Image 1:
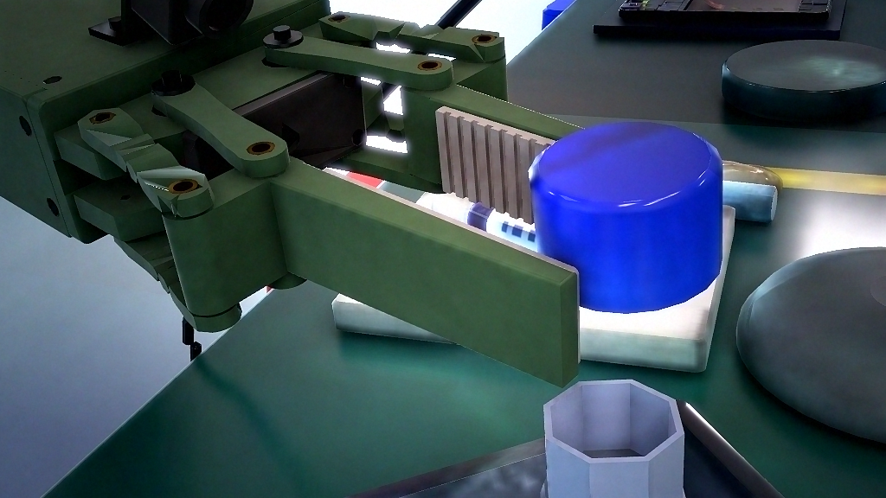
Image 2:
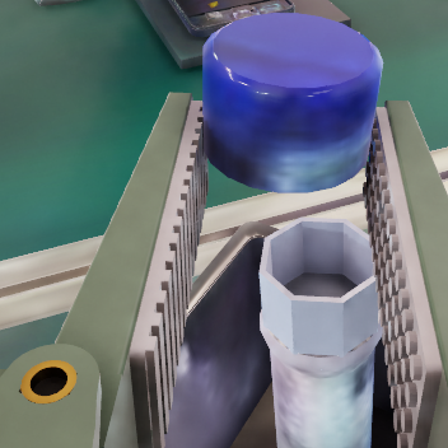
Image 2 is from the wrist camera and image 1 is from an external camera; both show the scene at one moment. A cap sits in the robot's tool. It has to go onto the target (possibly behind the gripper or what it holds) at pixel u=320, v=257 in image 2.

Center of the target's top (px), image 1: [611, 418]
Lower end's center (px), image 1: [628, 259]
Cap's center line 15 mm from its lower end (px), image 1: [624, 191]
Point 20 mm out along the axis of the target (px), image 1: [610, 334]
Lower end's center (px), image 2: [285, 141]
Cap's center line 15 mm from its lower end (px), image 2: [290, 77]
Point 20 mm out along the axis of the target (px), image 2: [319, 189]
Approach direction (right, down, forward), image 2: [0.06, 0.83, 0.55]
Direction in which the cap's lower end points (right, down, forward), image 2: [-0.05, 0.84, 0.55]
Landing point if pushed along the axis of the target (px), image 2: [290, 258]
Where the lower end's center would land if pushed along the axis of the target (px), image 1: [629, 402]
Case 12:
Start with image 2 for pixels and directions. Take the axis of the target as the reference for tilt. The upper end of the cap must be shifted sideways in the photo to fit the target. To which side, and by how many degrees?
Left, 6°
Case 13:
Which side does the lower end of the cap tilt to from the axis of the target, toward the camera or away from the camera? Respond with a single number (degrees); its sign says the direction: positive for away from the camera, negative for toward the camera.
-1
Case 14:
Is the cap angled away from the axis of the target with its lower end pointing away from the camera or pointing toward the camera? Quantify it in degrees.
Toward, 1°
